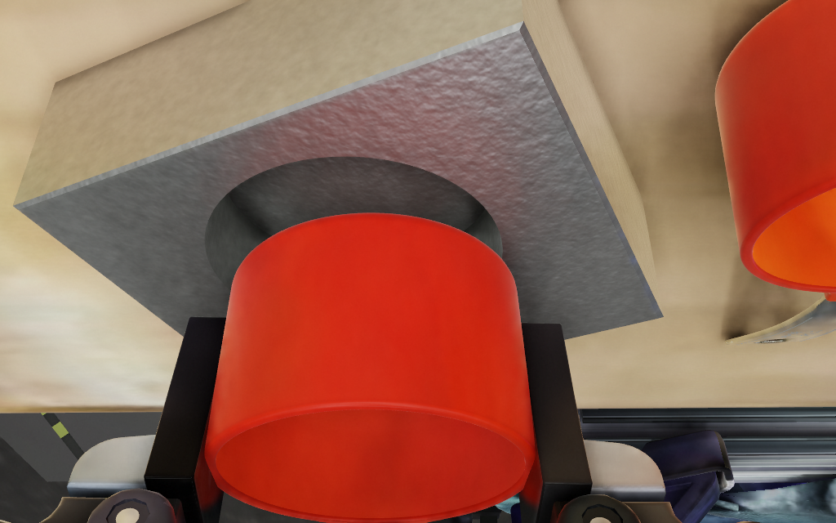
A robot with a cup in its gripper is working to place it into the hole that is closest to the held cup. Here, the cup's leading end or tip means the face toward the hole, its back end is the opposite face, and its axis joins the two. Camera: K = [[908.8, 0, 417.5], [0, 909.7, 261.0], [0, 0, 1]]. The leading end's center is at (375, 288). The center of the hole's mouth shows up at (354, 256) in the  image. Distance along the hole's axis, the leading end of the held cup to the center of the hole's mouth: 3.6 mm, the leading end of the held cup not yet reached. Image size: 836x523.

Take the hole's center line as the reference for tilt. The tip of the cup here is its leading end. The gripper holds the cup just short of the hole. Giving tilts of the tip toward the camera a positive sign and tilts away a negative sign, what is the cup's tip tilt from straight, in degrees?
+3°
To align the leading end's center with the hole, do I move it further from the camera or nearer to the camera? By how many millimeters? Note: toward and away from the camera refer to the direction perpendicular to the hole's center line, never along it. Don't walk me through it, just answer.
nearer, 4 mm
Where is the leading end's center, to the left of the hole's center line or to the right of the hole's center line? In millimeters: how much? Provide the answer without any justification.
right, 4 mm
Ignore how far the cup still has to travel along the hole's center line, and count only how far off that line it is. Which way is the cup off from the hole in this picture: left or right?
right
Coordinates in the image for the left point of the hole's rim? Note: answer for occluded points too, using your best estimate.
(205, 249)
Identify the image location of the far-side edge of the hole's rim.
(352, 334)
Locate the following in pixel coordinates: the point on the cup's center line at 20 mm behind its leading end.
(373, 388)
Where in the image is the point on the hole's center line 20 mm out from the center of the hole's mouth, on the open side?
(349, 353)
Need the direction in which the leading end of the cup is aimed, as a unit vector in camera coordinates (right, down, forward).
[-0.01, -0.83, 0.55]
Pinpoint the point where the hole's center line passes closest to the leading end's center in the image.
(353, 273)
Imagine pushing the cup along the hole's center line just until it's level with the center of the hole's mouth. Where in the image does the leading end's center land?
(375, 272)
